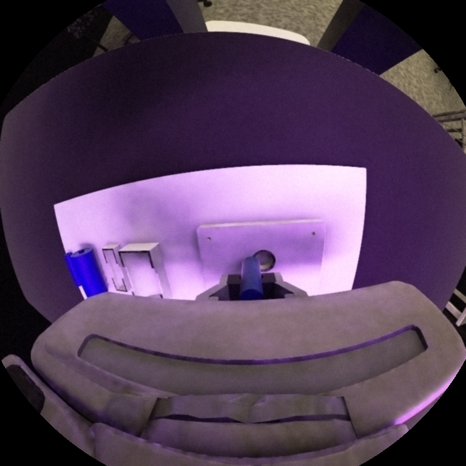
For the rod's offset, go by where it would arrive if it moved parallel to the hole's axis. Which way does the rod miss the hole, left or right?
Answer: left
